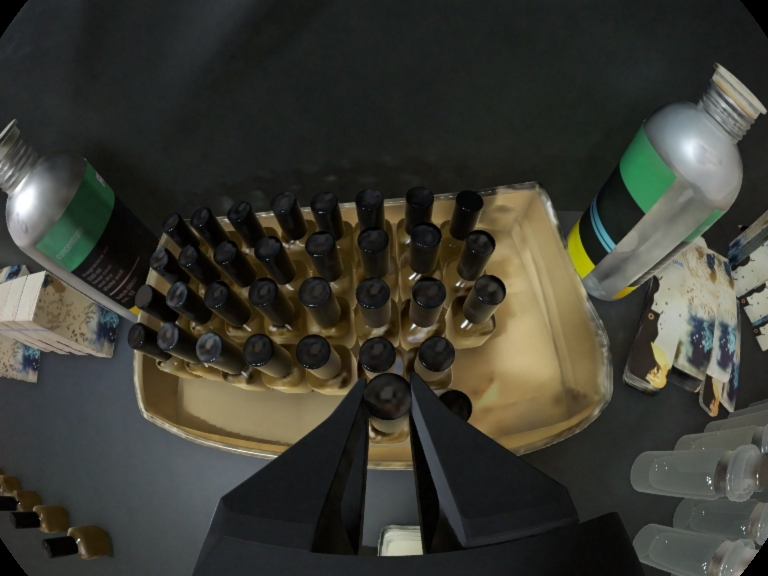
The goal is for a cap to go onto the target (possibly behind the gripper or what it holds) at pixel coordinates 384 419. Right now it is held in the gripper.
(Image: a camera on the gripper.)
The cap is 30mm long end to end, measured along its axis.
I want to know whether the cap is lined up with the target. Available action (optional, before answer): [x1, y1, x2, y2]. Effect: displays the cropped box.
[350, 350, 450, 450]
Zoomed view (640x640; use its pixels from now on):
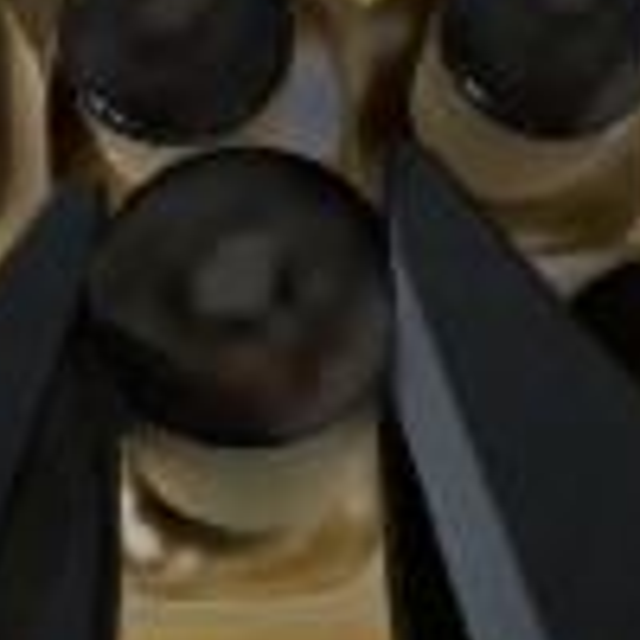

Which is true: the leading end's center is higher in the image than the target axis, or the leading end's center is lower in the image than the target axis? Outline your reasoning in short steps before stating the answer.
Leading end at [250, 409], target at [218, 443]
Gap along the axis ≈ 3.4 mm
Pushed straight on, it lands at [251, 411]
Its miss has a component of 31.5 px toward the top of the picture
Scale that way ≈ 15.36 px/mm
Offset = 31.5 / 15.36 = 2.1 mm
Final answer: higher

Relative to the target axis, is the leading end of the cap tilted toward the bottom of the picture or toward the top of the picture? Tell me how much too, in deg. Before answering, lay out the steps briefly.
Leading end at [250, 409]
20 mm back along its center line: [247, 335]
If it were straight, that would be at [243, 397]
The difference has a component of 61.7 px toward the top of the picture
At about 18.62 px/mm, that's 61.7 / 18.62 = 3.3 mm
Its tail end leans asin(3.3 / 20) = 9° that way, so its leading end points toward the bottom of the picture
Final answer: down, 9°

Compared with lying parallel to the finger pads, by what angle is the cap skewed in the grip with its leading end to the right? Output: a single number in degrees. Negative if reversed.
0
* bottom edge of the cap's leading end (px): [250, 533]
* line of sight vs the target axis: 2°
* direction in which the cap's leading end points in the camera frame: [0.02, 0.56, 0.83]
